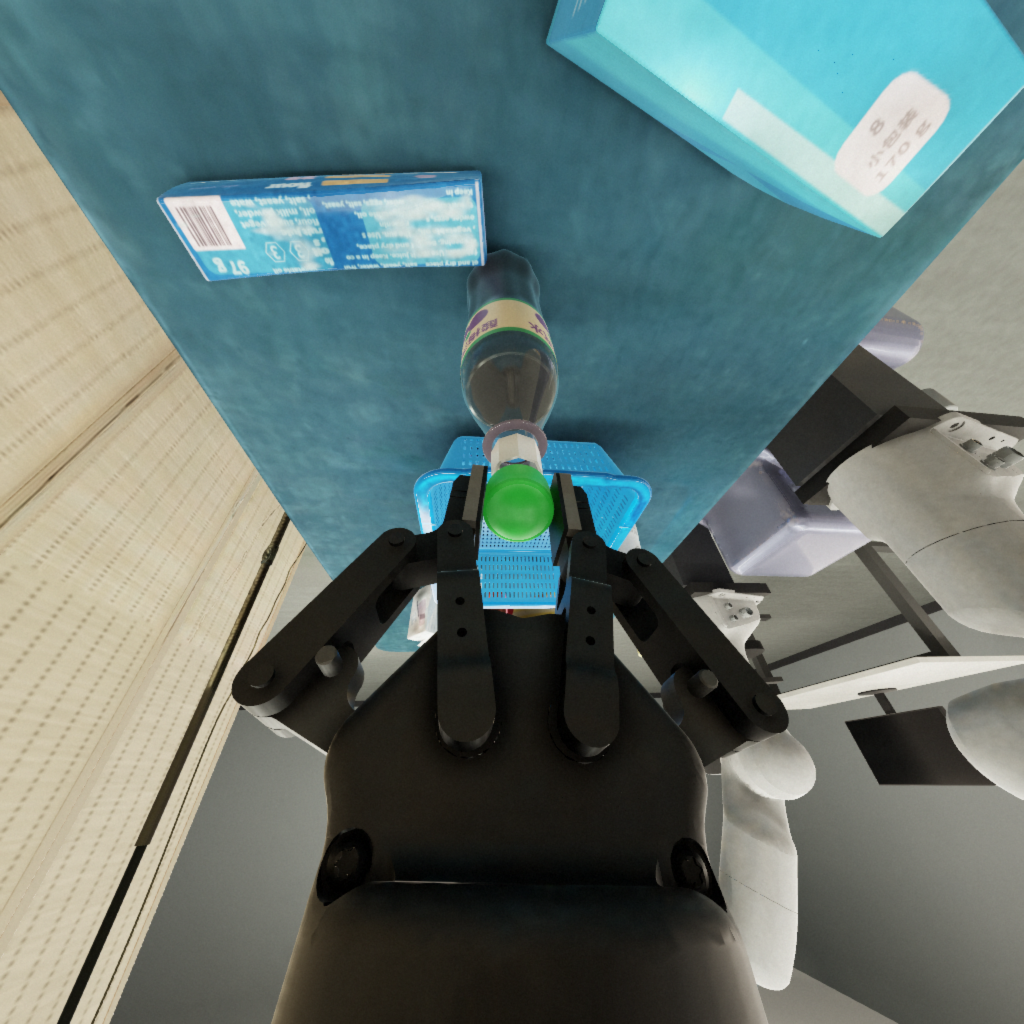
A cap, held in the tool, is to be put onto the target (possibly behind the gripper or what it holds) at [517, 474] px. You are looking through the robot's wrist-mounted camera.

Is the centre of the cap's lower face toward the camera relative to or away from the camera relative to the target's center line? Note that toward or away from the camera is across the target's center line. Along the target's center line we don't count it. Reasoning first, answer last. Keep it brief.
Leading end at (517, 495), target at (517, 474)
Gap along the axis ≈ 11.5 mm
Pushed straight on, it lands at (516, 477)
Its miss has a component of 2.5 px away from the camera
Scale that way ≈ 1.42 px/mm
Offset = 2.5 / 1.42 = 1.8 mm
=> Away

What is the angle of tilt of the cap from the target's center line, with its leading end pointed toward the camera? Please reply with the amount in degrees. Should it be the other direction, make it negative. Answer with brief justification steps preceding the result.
Leading end at (517, 495)
10 mm back along its center line: (518, 504)
If it were straight, that would be at (518, 511)
The difference has a component of 6.0 px toward the camera
At about 1.38 px/mm, that's 6.0 / 1.38 = 4.3 mm
Its back end leans asin(4.3 / 10) = 25° that way, so its leading end points away from the camera
=> -25

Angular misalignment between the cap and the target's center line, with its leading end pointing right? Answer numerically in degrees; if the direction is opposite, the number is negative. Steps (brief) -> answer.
Leading end at (517, 495)
10 mm back along its center line: (518, 504)
If it were straight, that would be at (518, 511)
The difference has a component of 0.1 px left
At about 2.22 px/mm, that's 0.1 / 2.22 = 0.0 mm
Its back end leans asin(0.0 / 10) = 0° that way
=> 0
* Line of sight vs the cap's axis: 24°
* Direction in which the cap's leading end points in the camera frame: [-0.01, -0.45, 0.90]
